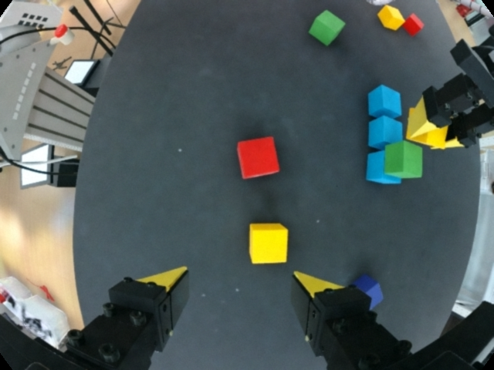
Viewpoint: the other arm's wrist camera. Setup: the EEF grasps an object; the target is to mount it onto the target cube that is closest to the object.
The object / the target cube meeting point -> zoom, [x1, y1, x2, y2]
[360, 80, 460, 180]
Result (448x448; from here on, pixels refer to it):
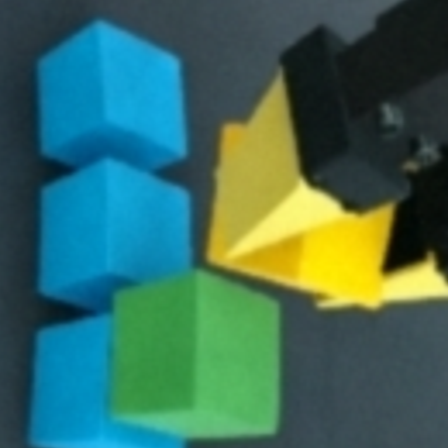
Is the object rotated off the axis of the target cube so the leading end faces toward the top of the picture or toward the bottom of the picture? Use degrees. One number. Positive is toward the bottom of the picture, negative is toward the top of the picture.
-16
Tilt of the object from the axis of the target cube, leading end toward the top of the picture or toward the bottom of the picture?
up
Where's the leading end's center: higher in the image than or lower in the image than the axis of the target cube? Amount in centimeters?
lower, 0.28 cm
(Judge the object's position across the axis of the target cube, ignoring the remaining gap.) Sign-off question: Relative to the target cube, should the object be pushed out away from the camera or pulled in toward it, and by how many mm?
In toward the camera, 4.2 mm
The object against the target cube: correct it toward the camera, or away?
toward the camera
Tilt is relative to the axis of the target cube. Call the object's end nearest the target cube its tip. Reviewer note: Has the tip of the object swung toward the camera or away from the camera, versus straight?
The tip has swung 11° away from the camera.
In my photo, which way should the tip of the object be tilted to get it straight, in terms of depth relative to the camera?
Toward the camera
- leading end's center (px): (258, 207)
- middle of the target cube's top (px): (152, 229)
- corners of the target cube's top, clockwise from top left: (107, 154), (190, 191), (192, 303), (108, 272)
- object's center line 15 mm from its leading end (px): (304, 214)
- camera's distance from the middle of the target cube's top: 24.6 cm
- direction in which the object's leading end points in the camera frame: [0.02, -0.32, 0.95]
